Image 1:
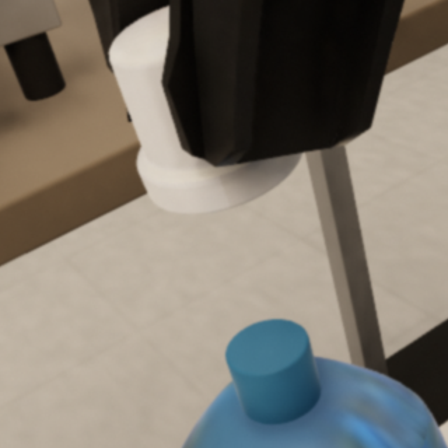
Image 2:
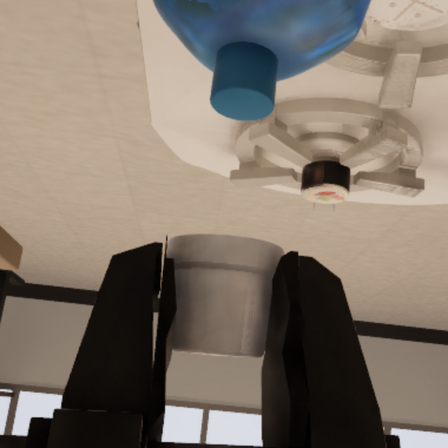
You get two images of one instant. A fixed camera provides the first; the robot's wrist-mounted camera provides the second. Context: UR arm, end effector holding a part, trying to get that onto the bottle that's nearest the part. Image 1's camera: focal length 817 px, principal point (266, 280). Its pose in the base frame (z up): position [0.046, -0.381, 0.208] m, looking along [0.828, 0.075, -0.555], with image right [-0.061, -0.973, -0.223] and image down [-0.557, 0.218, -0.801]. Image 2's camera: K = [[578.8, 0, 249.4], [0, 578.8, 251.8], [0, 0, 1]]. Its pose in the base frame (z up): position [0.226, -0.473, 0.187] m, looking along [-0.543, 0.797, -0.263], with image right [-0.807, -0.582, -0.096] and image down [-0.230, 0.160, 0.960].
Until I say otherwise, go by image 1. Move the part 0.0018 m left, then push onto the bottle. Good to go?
Not yet. Tilt the part's tail end 4° right and 3° away from the camera, pivoting on its leading end. Then make that move, and guide it straight on.
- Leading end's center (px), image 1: (226, 166)
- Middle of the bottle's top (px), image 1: (266, 344)
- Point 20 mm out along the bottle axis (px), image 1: (239, 253)
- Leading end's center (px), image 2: (226, 245)
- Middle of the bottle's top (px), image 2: (241, 106)
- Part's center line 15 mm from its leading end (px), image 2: (220, 314)
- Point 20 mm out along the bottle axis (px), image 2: (233, 183)
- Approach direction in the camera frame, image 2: [0.10, -0.96, 0.26]
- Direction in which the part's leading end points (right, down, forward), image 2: [0.08, -0.98, 0.18]
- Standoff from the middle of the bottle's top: 0.0354 m
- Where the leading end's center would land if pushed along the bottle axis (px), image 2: (242, 101)
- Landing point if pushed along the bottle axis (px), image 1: (275, 339)
